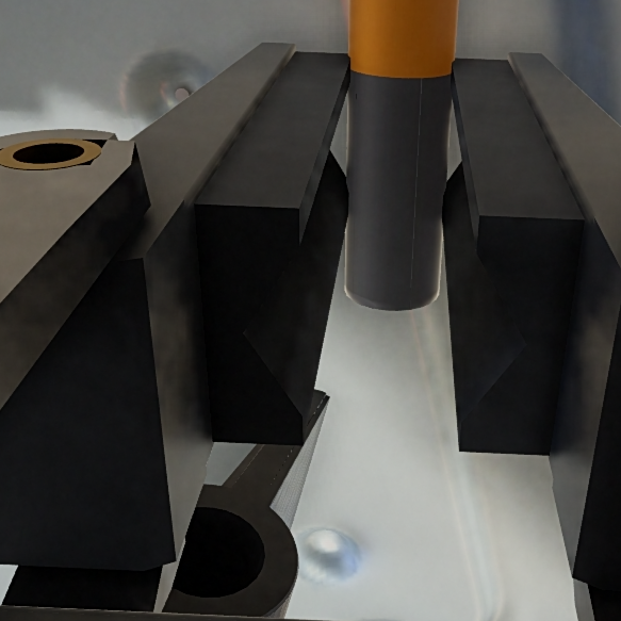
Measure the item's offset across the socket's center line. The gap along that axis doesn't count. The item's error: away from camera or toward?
Away from the camera.
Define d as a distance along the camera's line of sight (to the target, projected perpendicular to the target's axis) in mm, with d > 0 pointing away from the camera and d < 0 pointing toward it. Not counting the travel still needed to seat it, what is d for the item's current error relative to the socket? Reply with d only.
21.1
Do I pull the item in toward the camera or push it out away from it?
Pull it in toward the camera, 21.1 mm.
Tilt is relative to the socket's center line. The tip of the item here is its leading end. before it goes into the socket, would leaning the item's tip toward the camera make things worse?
yes
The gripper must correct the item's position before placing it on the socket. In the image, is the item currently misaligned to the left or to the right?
To the right
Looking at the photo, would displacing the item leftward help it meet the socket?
Yes
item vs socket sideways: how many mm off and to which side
15.8 mm, right
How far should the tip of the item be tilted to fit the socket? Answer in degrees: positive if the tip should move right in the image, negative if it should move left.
-13.6°
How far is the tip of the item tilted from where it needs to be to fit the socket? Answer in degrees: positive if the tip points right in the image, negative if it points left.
+13.6°
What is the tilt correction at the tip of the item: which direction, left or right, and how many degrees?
Left, 13.6°
